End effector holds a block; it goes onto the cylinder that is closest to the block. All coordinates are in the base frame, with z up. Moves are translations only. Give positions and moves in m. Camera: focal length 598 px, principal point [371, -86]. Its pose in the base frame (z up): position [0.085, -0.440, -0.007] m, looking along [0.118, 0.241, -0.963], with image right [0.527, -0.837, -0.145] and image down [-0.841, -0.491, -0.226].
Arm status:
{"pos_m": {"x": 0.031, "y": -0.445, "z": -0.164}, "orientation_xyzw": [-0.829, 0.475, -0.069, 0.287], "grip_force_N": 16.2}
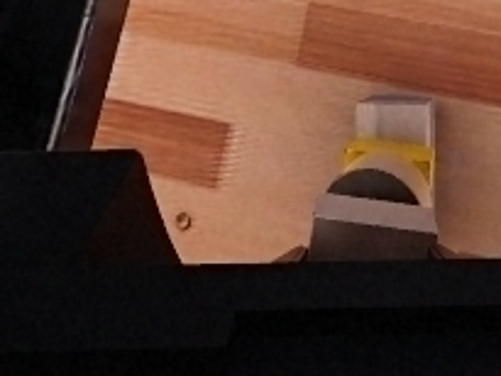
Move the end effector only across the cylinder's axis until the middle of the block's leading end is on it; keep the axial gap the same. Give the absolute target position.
{"x": 0.035, "y": -0.442, "z": -0.164}

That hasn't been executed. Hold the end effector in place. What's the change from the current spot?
{"x": 0.000, "y": 0.000, "z": 0.000}
